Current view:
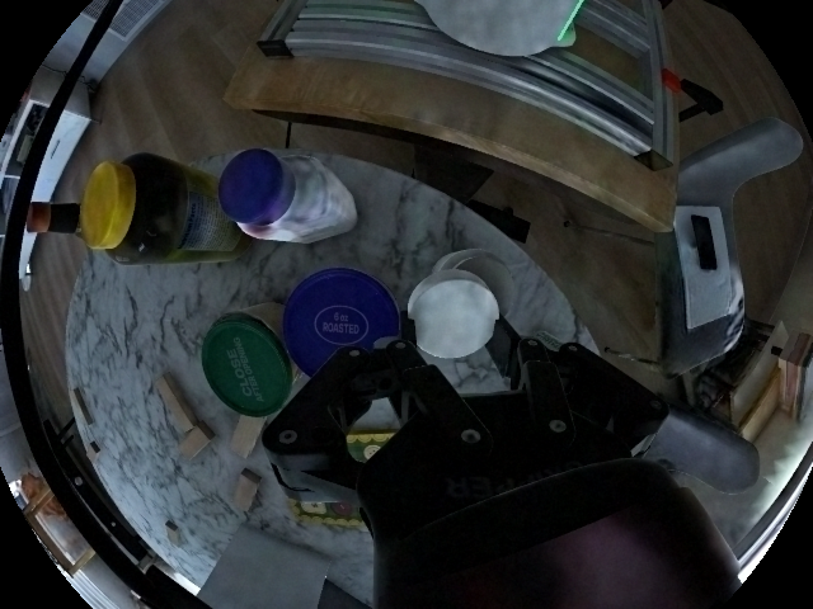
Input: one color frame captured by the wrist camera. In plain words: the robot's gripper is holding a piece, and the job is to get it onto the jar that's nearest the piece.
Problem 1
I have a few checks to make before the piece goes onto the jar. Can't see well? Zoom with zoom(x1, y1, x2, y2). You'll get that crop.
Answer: zoom(320, 170, 560, 410)
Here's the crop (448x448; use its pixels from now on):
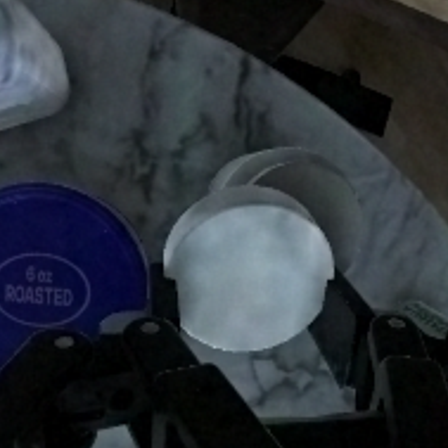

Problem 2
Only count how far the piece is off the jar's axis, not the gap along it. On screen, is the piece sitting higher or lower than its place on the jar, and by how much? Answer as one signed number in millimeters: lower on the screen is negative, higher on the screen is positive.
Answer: -8.8 mm

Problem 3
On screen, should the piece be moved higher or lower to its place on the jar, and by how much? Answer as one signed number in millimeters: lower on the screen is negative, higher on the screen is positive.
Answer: +8.8 mm

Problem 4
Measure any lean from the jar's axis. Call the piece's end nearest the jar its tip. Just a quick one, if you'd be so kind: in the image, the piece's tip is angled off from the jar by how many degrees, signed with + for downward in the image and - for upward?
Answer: -17°

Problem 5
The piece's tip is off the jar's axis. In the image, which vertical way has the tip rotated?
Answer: Up

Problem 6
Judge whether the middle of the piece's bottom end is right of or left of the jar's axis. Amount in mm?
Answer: 18.5 mm left

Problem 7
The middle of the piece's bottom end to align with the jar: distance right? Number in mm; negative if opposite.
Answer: 18.5

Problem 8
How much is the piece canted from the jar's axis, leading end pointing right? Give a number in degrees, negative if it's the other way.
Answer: -4
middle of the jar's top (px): [301, 228]
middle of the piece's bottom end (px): [244, 260]
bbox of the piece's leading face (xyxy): [163, 185, 321, 326]

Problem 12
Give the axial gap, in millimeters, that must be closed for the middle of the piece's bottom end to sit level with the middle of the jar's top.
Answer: Hard to tell from nearly end-on: probably 0 to 18 mm. A look from the side would settle it.
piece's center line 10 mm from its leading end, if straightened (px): [248, 266]
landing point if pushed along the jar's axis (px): [241, 256]
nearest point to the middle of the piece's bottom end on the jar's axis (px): [306, 231]
